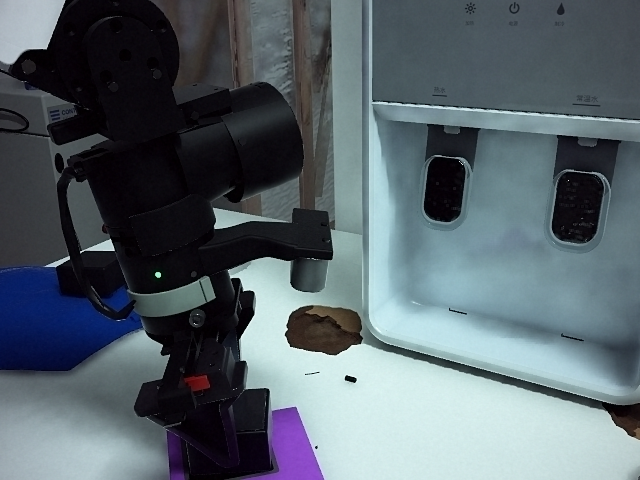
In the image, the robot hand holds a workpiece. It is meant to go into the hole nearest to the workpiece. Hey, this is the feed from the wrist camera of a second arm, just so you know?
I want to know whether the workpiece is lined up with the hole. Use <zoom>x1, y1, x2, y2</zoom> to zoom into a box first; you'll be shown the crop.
<zoom>150, 300, 330, 480</zoom>
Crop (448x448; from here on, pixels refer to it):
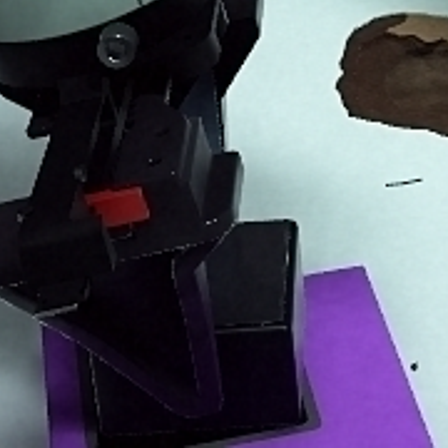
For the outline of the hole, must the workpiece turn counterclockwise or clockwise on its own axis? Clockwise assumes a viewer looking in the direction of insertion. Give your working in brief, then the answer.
Across its leading end, its midline runs from (113, 377) to (303, 365)
Matched to the hole, that would run from (113, 390) to (301, 352)
So it's rolled about 12° clockwise
Answer: Counterclockwise
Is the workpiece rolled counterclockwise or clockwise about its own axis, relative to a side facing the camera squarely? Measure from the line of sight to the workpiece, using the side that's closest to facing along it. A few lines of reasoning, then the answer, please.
Across its leading end, its midline runs from (113, 377) to (303, 365)
Square to the camera, that would run from (112, 387) to (302, 355)
So it's rolled about 9° clockwise
Answer: Clockwise
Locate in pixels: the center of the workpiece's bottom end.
(208, 371)
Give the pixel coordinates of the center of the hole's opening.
(193, 379)
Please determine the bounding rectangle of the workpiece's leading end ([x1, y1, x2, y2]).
[100, 309, 306, 439]
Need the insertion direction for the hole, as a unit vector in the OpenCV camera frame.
[0.02, 0.93, 0.36]
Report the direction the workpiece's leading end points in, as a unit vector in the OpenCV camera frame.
[0.05, 0.93, 0.36]
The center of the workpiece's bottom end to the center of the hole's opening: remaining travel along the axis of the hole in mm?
2.3 mm
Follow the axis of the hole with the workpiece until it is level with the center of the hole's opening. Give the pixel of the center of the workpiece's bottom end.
(209, 378)
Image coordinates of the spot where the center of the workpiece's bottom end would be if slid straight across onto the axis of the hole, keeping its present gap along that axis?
(193, 372)
